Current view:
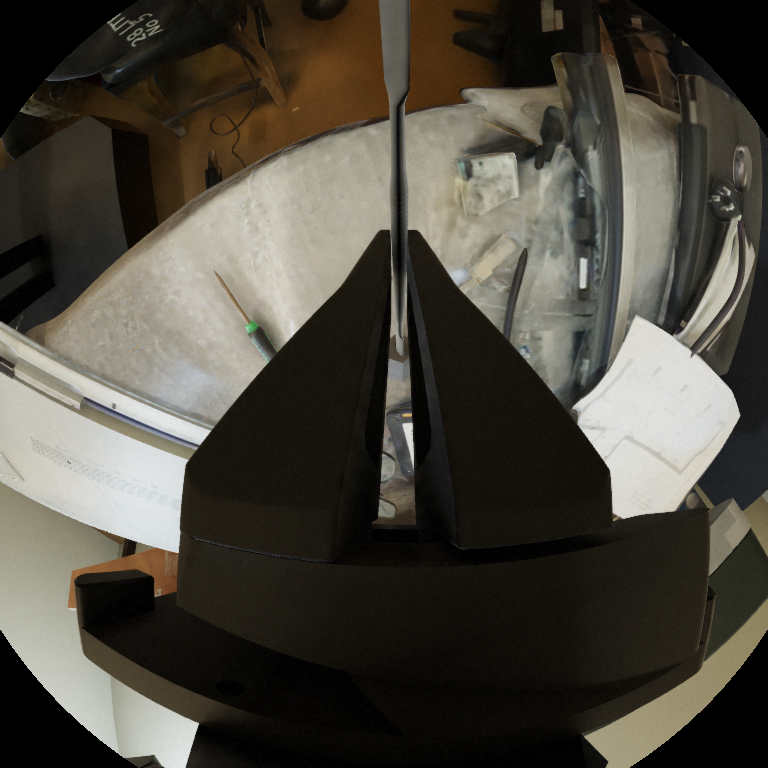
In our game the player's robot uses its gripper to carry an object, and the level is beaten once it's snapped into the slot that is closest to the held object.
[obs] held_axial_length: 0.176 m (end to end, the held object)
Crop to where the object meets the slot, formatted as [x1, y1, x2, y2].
[340, 310, 440, 410]
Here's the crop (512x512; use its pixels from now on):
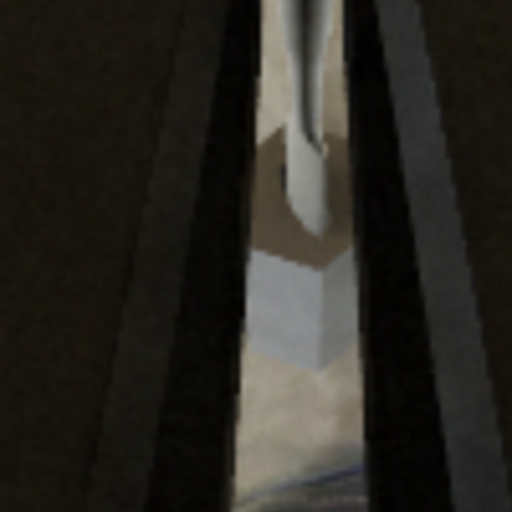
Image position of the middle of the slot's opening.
[304, 194]
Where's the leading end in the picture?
[305, 223]
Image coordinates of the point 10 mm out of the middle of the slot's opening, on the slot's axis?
[304, 158]
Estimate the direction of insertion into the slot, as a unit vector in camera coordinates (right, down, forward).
[0.05, 0.27, 0.96]
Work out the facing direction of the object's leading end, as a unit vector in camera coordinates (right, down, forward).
[0.05, 0.20, 0.98]
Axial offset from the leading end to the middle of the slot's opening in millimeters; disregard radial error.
0.2 mm
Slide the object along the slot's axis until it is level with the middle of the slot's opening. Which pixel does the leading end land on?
[305, 224]
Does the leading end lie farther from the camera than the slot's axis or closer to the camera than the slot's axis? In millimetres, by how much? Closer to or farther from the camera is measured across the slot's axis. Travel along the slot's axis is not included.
3.6 mm closer
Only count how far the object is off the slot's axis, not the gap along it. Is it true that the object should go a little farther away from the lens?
Yes
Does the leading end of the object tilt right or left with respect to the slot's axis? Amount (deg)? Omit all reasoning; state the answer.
0 degrees
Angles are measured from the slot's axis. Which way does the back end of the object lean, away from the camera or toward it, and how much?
Toward the camera, 4 degrees.
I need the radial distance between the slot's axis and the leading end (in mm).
3.6
